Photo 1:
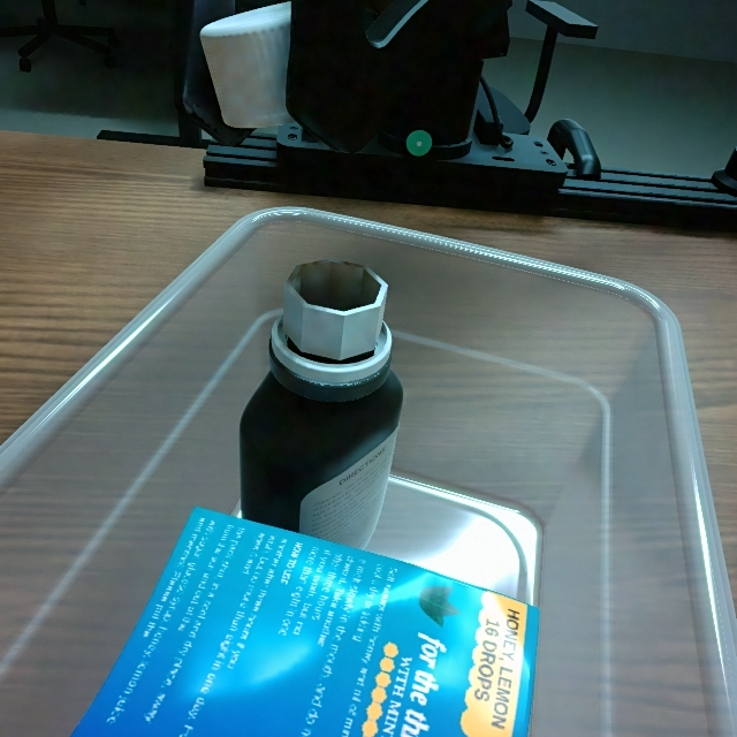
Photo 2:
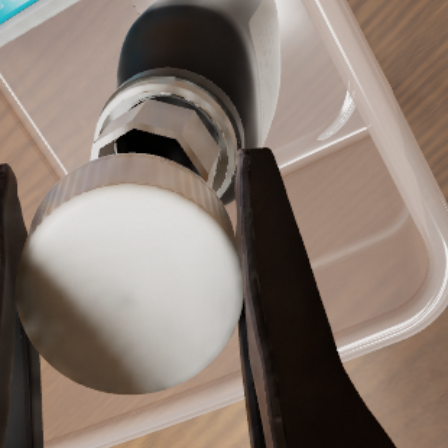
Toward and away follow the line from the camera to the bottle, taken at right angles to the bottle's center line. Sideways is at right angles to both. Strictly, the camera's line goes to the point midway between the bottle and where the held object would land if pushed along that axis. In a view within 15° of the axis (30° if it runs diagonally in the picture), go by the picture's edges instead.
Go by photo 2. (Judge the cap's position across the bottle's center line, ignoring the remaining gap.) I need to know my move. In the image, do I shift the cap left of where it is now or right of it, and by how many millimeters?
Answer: Left of it, 4 mm

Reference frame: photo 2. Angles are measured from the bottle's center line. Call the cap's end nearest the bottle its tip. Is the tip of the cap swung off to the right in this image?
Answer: No.

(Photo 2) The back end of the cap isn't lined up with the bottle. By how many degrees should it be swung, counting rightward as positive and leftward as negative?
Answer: -8°

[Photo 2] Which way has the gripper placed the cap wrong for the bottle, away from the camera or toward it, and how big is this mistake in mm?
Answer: Toward the camera, 10 mm.

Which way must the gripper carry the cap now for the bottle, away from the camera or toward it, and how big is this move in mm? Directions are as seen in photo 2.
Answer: Away from the camera, 10 mm.

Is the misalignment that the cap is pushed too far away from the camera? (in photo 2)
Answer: No

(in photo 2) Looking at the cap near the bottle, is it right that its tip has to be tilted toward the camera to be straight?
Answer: Yes

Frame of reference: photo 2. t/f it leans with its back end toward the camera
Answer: true
